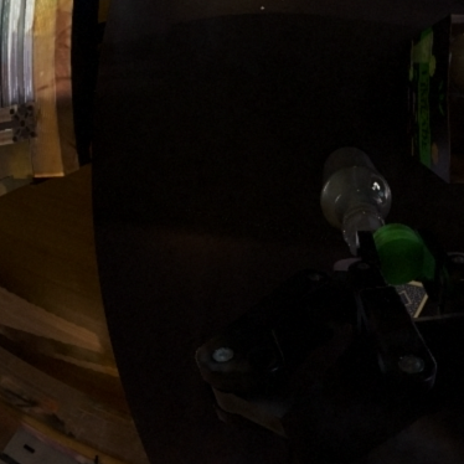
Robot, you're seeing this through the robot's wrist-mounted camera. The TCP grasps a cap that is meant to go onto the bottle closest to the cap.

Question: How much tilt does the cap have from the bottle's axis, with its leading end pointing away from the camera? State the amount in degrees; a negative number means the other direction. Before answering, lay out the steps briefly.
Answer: If it were straight, the cap would be seen about 29° from end-on
It's seen about 28° from end-on
Its tail end leans 29 - 28 = 1° towards the camera, so its leading end points away from the camera
Final answer: 1
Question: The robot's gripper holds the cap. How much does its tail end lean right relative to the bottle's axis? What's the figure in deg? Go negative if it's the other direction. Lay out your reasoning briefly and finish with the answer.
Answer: Leading end at (393, 246)
10 mm back along its center line: (397, 255)
If it were straight, that would be at (397, 255)
The difference has a component of 0.1 px left
At about 2.11 px/mm, that's 0.1 / 2.11 = 0.0 mm
Its tail end leans asin(0.0 / 10) = 0° that way
Final answer: 0
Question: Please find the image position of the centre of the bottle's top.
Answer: (367, 242)
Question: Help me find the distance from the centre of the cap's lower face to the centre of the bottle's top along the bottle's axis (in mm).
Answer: 7.6 mm
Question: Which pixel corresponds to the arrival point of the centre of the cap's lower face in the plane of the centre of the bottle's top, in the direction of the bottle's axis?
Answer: (390, 239)
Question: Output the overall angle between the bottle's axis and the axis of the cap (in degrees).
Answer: 0 deg
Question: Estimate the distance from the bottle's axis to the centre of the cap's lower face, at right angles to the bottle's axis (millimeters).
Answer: 12.3 mm
